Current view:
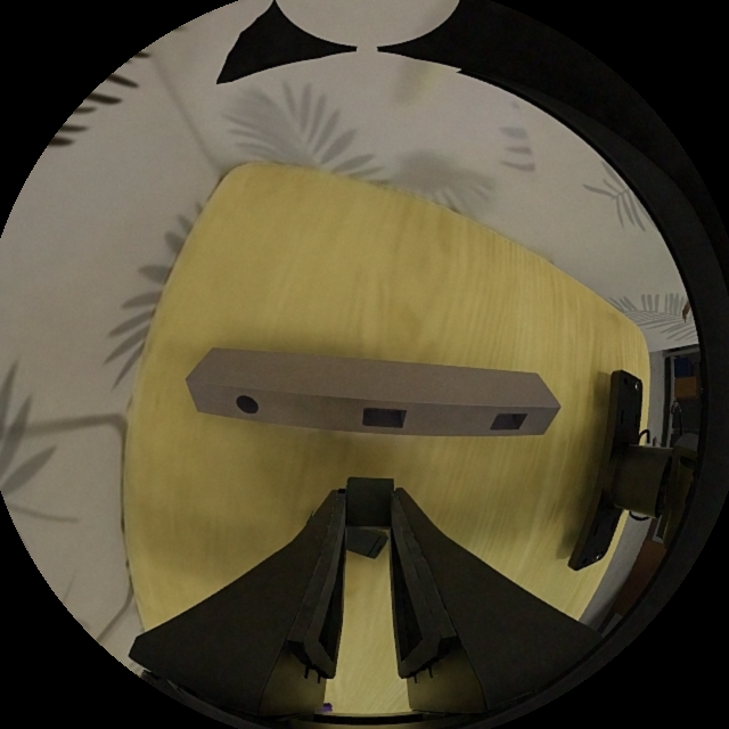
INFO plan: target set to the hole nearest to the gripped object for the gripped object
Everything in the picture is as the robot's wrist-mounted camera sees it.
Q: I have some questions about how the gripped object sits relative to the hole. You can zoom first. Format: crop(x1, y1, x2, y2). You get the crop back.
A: crop(290, 380, 470, 560)
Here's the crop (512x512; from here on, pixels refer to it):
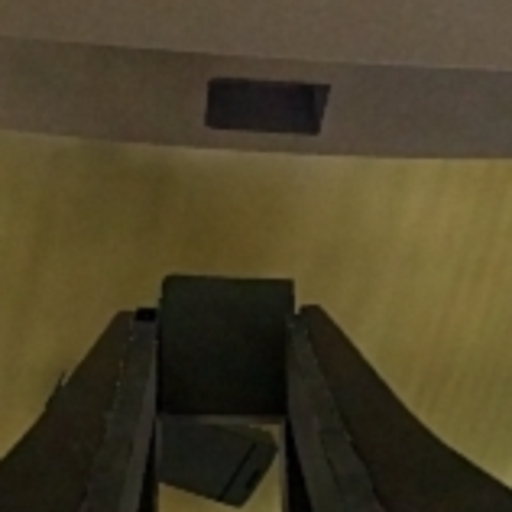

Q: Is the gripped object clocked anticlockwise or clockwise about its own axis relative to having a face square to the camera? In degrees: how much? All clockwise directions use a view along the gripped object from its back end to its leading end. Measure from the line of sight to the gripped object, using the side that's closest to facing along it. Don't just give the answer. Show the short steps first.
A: Across its leading end, its midline runs from (159, 282) to (284, 288)
Square to the camera, that would run from (159, 285) to (286, 285)
So it's rolled about 10° clockwise
=> clockwise, 10°

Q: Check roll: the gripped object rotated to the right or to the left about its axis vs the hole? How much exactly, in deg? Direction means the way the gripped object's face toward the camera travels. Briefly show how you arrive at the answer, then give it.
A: Across its leading end, its midline runs from (159, 282) to (284, 288)
Matched to the hole, that would run from (158, 283) to (285, 286)
So it's rolled about 5° to the right
=> right, 5°

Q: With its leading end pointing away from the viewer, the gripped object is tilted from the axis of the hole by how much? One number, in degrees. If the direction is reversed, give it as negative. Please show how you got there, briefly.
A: If it were straight, the gripped object would be seen about 59° from end-on
It's seen about 72° from end-on
Its back end leans 72 - 59 = 13° away from the viewer, so its leading end points toward the viewer
=> -13

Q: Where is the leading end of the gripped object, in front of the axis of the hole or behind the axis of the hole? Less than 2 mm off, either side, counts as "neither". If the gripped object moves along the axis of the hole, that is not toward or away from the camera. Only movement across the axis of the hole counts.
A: neither

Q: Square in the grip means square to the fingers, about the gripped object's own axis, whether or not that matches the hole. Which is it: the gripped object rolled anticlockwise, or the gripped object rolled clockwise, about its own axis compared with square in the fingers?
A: clockwise

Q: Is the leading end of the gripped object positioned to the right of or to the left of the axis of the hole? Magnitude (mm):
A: left, 6.2 mm
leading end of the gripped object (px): (222, 285)
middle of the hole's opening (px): (266, 107)
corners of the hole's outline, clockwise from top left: (209, 76), (331, 84), (318, 135), (203, 128)
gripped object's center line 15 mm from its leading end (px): (222, 400)
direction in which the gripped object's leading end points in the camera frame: [0.01, -0.74, 0.68]
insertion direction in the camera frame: [0.03, -0.55, 0.83]
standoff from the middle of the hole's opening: 31.3 mm
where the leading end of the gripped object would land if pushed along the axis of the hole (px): (226, 112)
